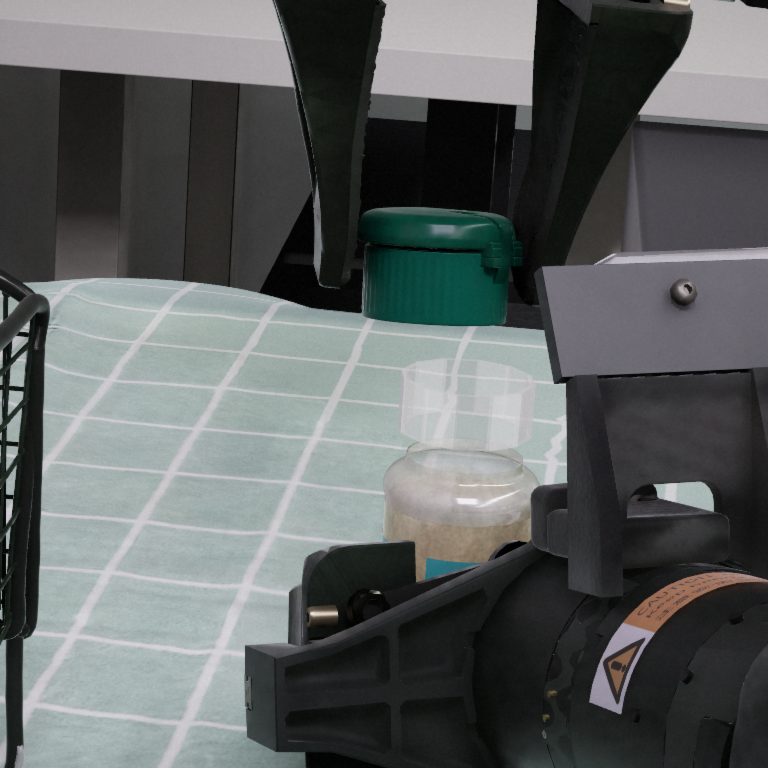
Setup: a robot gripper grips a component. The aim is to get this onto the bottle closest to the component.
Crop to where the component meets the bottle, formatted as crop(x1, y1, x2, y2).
crop(290, 130, 640, 480)
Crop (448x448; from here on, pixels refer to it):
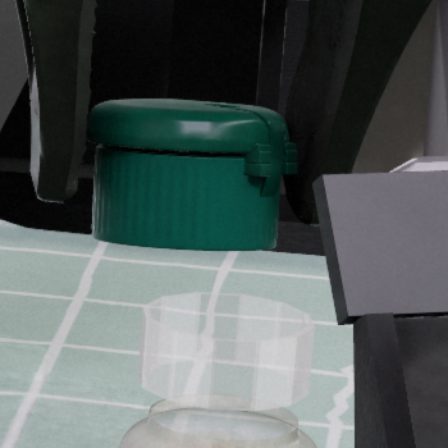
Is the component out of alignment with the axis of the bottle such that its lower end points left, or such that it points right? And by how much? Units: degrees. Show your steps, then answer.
Lower end at (183, 242)
20 mm back along its center line: (189, 131)
If it were straight, that would be at (191, 134)
The difference has a component of 2.9 px left
At about 5.59 px/mm, that's 2.9 / 5.59 = 0.5 mm
Its back end leans asin(0.5 / 20) = 1° that way, so its lower end points right
Final answer: Right, 1°
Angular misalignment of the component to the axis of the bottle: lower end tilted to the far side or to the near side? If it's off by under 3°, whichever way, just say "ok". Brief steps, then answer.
Lower end at (183, 242)
20 mm back along its center line: (189, 131)
If it were straight, that would be at (191, 134)
The difference has a component of 4.5 px to the far side
At about 1.28 px/mm, that's 4.5 / 1.28 = 3.5 mm
Its back end leans asin(3.5 / 20) = 10° that way, so its lower end points to the near side
Final answer: Near side
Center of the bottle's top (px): (228, 316)
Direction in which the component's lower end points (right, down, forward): [-0.05, 0.99, 0.11]
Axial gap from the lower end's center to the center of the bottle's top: 12.8 mm
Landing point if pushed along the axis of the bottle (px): (178, 310)
